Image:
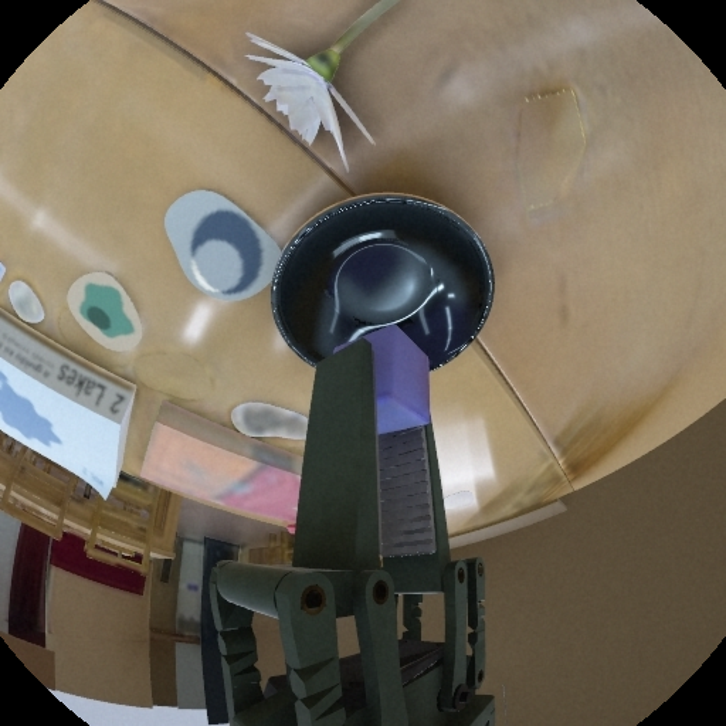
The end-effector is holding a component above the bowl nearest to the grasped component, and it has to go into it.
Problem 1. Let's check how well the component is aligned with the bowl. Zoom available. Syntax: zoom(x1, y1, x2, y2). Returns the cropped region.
zoom(230, 110, 600, 480)
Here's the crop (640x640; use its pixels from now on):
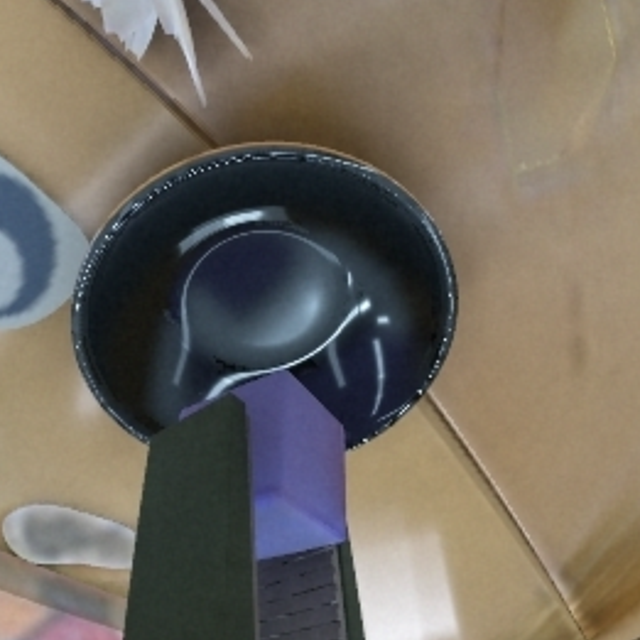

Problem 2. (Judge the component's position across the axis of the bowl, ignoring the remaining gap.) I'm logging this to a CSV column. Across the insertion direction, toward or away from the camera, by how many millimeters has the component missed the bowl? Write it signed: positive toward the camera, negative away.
-9

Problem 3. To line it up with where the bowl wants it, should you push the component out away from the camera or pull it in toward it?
Pull in

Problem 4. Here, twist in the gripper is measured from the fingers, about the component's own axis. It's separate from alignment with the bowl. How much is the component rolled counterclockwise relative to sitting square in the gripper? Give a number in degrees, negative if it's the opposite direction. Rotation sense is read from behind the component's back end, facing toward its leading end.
-1

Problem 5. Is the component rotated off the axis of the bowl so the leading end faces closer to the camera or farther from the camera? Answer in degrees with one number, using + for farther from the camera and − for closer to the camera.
-10

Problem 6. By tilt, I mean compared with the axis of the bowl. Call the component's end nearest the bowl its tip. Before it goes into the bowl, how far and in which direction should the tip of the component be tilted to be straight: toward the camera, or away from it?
10° away from the camera

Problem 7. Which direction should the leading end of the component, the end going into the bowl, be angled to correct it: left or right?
left

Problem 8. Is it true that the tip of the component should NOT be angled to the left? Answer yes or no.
no
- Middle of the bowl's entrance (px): [271, 345]
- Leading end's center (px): [264, 418]
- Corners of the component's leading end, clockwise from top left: [179, 408], [285, 365], [348, 427], [248, 459]
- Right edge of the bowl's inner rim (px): [452, 320]
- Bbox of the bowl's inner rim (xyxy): [82, 162, 447, 467]
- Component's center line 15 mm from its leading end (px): [261, 473]
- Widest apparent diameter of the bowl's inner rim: 367 px
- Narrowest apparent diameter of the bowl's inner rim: 304 px
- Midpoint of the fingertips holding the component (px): [251, 470]
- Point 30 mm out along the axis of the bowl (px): [286, 433]
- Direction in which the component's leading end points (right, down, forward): [0.08, -0.85, 0.53]
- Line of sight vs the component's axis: 56°
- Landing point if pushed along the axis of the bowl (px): [258, 374]
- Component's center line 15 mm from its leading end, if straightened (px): [271, 466]
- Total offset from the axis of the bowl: 10 mm
